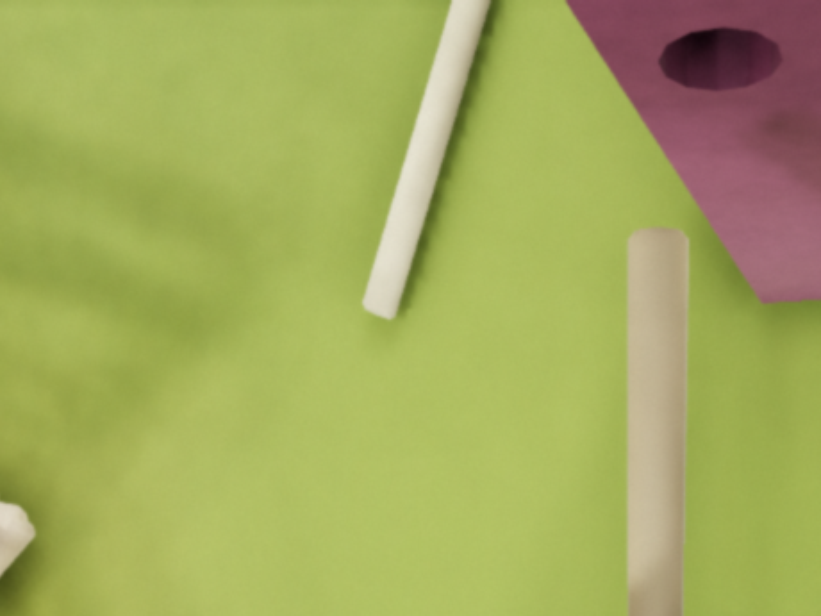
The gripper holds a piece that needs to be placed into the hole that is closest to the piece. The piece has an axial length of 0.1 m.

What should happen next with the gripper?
Tilt the piece's tail end 7.4 degrees toward the camera, pivoting on its leading end. Move the piece 4.1 mm right and 1.9 mm toward the camera. Then push it straight in.
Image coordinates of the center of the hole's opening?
(720, 61)
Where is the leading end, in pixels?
(658, 232)
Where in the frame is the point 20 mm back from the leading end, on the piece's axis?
(656, 526)
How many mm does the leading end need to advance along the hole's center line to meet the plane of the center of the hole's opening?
9.9 mm
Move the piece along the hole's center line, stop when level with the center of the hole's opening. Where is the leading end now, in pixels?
(658, 77)
